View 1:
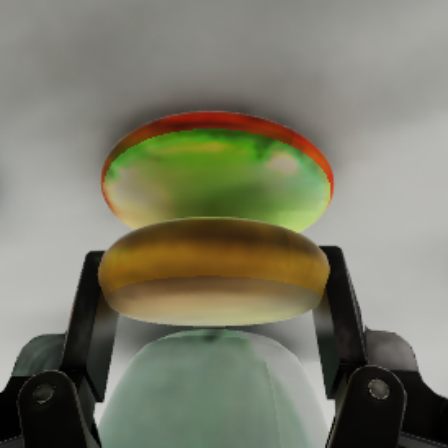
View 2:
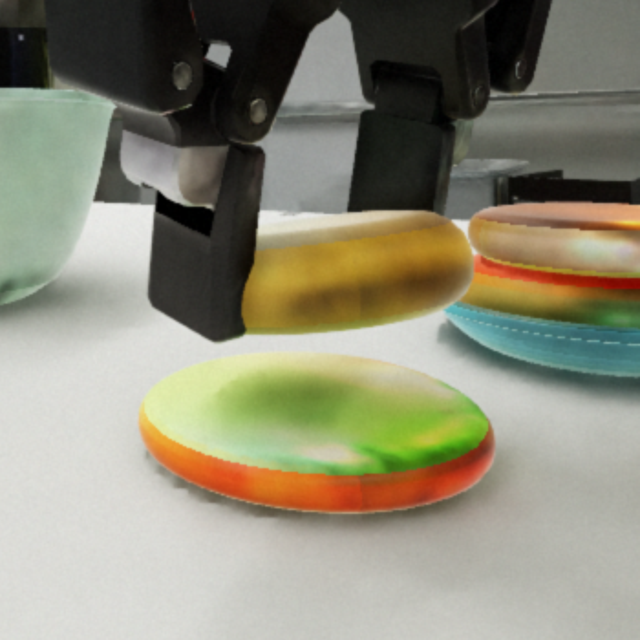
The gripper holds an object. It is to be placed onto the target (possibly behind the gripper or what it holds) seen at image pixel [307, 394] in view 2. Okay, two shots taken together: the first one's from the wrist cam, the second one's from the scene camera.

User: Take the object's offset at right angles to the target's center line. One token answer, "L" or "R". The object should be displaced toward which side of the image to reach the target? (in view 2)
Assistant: L

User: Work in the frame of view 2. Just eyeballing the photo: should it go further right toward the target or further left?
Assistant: It should go further left.

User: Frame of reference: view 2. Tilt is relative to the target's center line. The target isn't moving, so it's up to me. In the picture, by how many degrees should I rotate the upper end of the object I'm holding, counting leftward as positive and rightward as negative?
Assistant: -7°

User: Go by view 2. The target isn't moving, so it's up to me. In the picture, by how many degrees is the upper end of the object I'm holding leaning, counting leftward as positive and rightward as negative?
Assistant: 7°

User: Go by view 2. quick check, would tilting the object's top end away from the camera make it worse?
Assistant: yes

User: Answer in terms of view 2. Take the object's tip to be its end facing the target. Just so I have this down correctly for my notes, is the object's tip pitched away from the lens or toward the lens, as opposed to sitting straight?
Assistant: Toward

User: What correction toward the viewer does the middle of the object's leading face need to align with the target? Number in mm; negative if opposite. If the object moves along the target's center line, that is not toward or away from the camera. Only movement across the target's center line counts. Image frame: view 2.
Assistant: -4.1

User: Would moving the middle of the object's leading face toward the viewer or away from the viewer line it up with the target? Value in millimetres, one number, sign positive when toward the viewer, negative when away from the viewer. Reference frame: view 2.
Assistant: -4.1
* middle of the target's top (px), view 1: (214, 205)
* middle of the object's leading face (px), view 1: (216, 248)
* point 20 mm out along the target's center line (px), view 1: (212, 260)
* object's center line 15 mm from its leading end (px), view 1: (215, 297)
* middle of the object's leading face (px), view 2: (318, 314)
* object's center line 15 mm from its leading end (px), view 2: (306, 243)
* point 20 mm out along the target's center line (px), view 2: (303, 301)
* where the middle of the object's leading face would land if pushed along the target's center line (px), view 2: (322, 402)
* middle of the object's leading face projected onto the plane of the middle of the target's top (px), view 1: (218, 197)

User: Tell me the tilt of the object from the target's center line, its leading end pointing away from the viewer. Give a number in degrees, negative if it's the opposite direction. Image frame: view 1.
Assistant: -8

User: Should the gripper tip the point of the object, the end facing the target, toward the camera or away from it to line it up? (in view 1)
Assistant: Away from it

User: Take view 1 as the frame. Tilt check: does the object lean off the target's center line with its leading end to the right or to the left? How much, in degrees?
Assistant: left, 1°

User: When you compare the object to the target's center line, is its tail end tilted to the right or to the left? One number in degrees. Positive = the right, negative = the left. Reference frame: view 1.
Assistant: 1
